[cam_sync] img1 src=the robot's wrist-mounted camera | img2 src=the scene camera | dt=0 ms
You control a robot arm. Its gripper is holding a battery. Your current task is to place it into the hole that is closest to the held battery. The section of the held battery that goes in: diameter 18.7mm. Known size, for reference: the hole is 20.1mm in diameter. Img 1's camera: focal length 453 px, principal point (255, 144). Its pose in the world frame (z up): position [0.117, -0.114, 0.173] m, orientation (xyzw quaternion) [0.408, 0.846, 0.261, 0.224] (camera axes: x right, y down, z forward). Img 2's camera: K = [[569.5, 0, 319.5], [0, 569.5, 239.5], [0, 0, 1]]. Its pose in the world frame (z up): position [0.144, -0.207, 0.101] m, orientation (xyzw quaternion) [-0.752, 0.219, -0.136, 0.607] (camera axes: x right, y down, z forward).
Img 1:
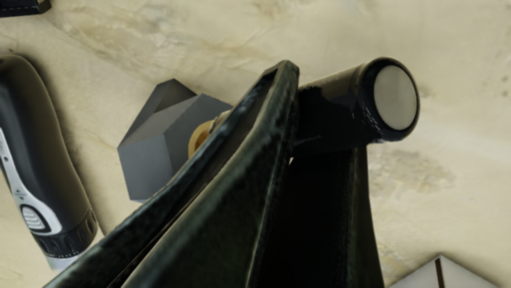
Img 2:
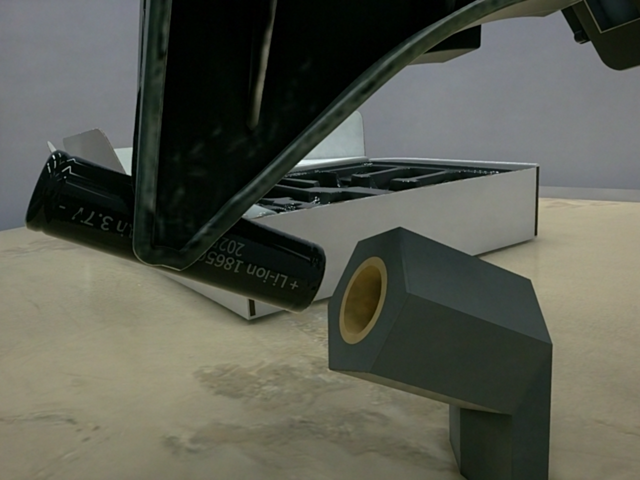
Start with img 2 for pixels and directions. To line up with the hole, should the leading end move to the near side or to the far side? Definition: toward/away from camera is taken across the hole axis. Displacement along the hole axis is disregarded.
Far side
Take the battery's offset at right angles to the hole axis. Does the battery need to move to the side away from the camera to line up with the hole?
Yes
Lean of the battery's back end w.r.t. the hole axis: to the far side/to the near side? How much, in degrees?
1 degree to the near side
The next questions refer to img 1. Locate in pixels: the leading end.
(230, 139)
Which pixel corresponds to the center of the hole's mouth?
(218, 153)
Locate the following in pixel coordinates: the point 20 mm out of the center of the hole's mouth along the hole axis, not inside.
(249, 147)
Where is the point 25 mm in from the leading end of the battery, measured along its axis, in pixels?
(276, 128)
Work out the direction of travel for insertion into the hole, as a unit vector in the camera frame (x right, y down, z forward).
[-0.58, 0.11, 0.81]
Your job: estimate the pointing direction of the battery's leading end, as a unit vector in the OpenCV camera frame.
[-0.57, 0.11, 0.82]
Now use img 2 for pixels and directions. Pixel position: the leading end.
(312, 280)
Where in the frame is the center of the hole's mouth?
(361, 299)
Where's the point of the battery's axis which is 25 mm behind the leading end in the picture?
(221, 248)
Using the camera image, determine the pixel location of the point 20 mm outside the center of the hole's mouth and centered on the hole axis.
(297, 277)
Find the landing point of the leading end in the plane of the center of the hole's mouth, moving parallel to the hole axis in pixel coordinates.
(373, 301)
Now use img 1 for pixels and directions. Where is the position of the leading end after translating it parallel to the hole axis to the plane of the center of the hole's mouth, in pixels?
(203, 145)
